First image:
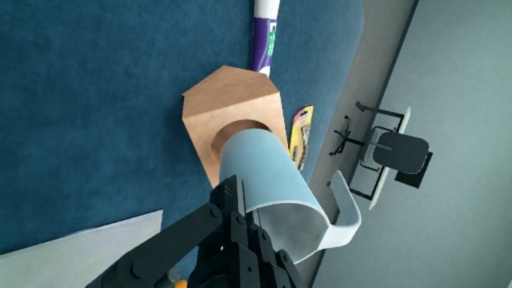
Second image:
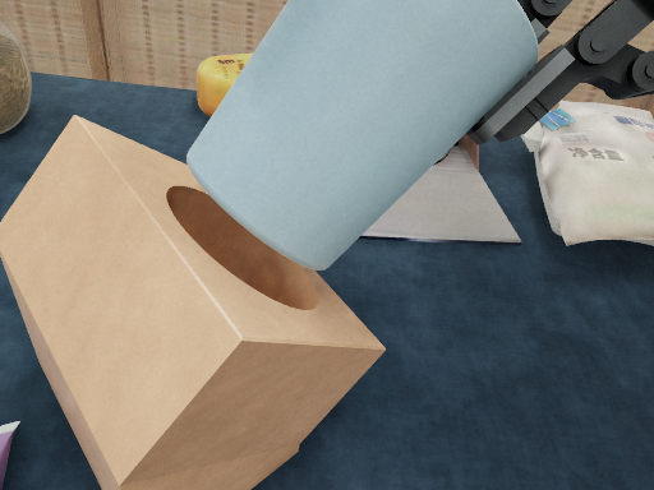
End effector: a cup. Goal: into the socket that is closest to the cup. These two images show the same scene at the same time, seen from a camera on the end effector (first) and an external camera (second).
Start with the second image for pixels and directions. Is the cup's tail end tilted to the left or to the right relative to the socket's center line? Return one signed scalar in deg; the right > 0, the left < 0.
1.0
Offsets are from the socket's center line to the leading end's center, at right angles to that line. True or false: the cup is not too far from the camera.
True
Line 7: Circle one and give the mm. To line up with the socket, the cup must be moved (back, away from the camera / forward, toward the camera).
Back, away from the camera, 4.4 mm
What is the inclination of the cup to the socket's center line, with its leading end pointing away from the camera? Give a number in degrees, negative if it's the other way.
-1.9
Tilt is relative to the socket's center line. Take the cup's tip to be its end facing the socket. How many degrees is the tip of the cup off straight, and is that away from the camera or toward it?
1.9°, toward the camera
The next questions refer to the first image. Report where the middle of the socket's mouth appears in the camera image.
(243,148)
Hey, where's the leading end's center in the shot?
(251,154)
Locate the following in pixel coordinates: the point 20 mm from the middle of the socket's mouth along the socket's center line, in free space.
(247,159)
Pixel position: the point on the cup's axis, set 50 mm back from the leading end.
(260,188)
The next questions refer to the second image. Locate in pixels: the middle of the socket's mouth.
(246,245)
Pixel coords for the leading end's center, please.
(257,214)
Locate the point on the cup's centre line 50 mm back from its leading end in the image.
(345,107)
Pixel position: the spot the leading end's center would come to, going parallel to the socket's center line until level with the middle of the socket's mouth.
(235,241)
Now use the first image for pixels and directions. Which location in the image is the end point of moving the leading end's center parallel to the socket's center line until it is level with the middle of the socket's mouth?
(249,147)
